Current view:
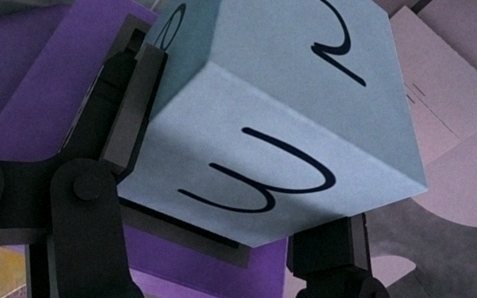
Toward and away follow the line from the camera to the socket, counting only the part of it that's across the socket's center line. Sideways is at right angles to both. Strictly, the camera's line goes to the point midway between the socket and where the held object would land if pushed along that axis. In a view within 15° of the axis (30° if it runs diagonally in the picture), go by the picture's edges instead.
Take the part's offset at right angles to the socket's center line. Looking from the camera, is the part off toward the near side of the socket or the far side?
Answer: Far side

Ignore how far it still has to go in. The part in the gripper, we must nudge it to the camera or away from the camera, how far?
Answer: To the camera, 1 mm.

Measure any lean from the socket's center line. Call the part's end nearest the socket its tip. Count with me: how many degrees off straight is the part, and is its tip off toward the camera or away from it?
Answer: 4.5 degrees, toward the camera.

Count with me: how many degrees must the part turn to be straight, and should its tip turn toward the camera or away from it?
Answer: 4.5 degrees, away from the camera.

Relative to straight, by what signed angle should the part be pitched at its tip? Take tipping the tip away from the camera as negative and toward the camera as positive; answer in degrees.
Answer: -4.5°

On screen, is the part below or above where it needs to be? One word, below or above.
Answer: below

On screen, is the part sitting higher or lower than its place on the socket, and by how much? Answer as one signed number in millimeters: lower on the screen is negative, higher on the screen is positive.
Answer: -4 mm
